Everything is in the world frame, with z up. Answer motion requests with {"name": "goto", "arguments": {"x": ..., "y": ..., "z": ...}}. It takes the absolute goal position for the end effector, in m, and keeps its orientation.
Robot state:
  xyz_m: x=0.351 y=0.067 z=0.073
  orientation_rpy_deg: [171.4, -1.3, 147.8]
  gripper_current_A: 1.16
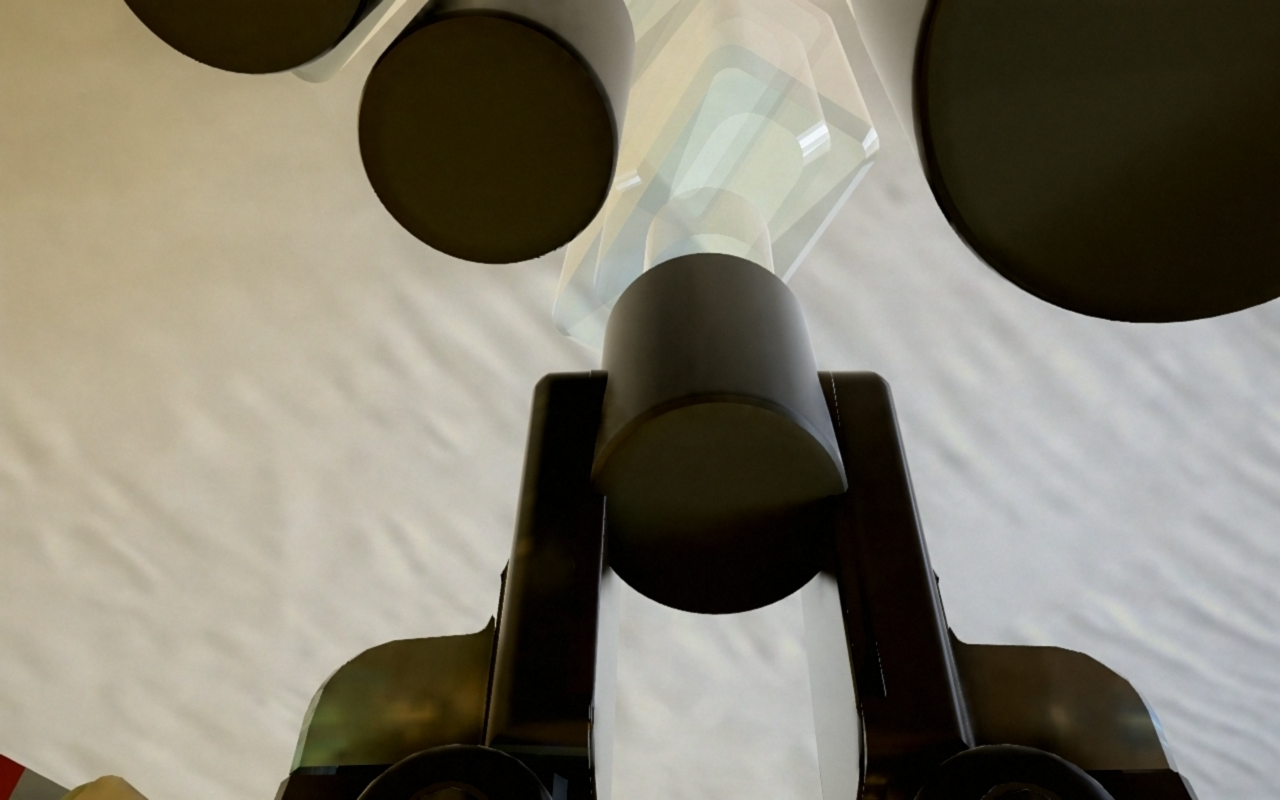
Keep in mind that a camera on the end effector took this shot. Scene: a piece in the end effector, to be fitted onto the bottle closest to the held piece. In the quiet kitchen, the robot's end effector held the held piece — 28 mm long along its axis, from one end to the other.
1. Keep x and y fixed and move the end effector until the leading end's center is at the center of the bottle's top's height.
{"name": "goto", "arguments": {"x": 0.351, "y": 0.067, "z": 0.072}}
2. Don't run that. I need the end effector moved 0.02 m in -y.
{"name": "goto", "arguments": {"x": 0.351, "y": 0.047, "z": 0.073}}
